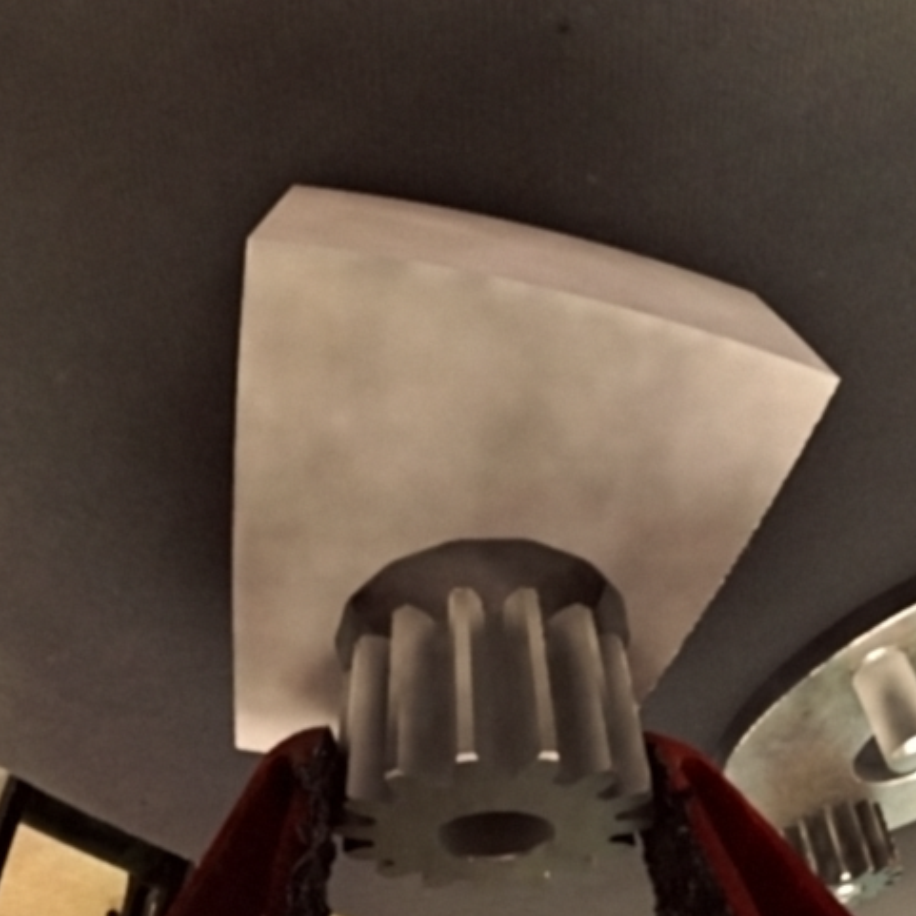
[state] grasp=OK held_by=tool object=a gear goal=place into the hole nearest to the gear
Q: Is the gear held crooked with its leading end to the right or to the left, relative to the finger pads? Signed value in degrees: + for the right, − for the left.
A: 0
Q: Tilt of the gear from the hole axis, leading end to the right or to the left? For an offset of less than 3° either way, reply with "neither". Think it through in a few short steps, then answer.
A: Leading end at [486, 683]
20 mm back along its center line: [492, 803]
If it were straight, that would be at [493, 801]
The difference has a component of 1.1 px to the left
At about 7.53 px/mm, that's 1.1 / 7.53 = 0.1 mm
Its tail end leans asin(0.1 / 20) = 0° that way
=> neither
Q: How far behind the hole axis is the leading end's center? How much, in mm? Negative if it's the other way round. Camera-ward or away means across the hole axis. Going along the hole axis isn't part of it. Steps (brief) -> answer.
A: Leading end at [486, 683], hole at [483, 651]
Gap along the axis ≈ 2.6 mm
Pushed straight in, it lands at [485, 670]
Its miss has a component of 19.2 px away from the viewer
Scale that way ≈ 4.25 px/mm
Offset = 19.2 / 4.25 = 4.5 mm
=> 4.5
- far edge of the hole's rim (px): [489, 733]
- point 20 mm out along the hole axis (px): [491, 768]
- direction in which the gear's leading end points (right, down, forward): [0.02, -0.72, 0.69]
